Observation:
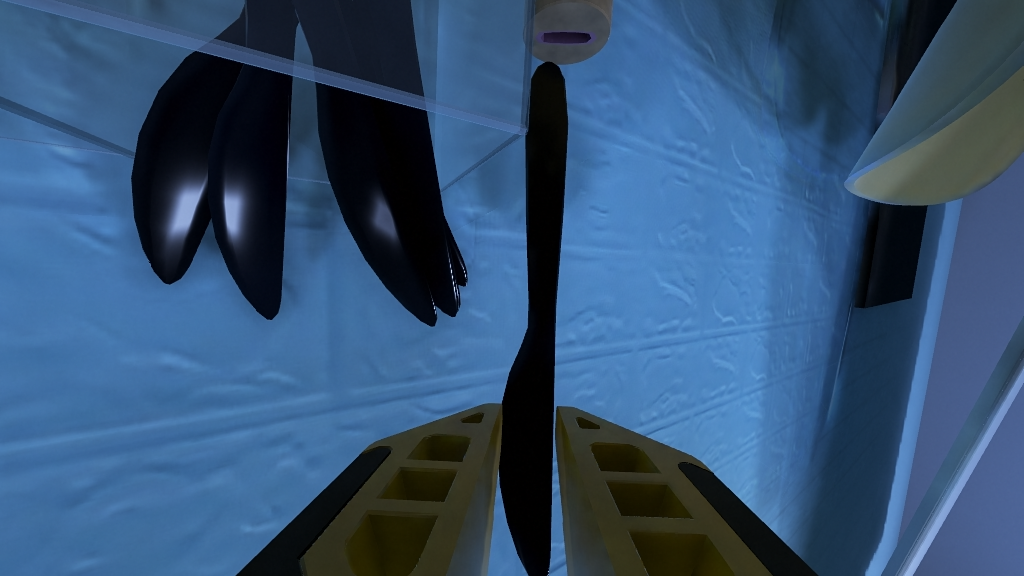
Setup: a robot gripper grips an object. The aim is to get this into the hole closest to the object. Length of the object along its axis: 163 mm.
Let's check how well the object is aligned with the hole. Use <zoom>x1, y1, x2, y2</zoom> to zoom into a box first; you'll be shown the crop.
<zoom>420, 20, 700, 300</zoom>
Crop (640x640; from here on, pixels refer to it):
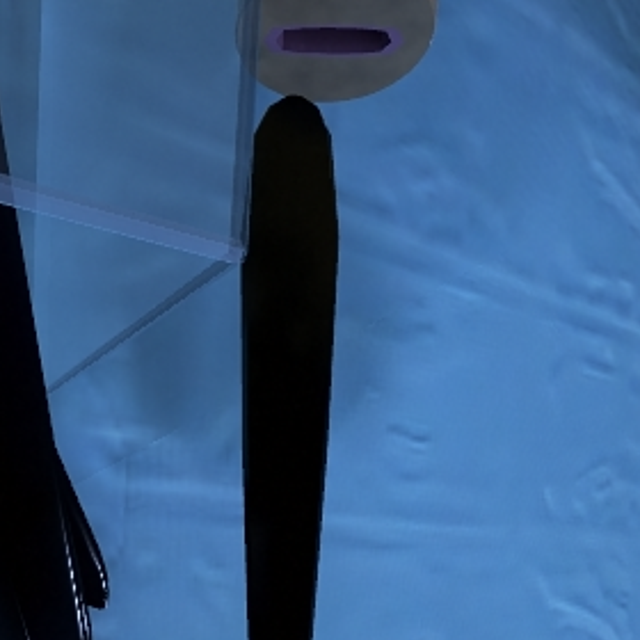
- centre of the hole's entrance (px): (333, 41)
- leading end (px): (294, 102)
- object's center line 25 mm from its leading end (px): (285, 271)
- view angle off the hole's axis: 56°
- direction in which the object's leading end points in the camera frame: [0.06, -1.00, 0.05]
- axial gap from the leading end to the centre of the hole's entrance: 7.7 mm
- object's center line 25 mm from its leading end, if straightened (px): (284, 283)
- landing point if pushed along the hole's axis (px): (297, 44)
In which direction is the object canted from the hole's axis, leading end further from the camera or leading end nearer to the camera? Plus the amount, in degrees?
9° further
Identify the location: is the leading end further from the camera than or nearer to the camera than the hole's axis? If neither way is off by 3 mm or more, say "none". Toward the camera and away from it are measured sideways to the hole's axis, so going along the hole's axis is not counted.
none
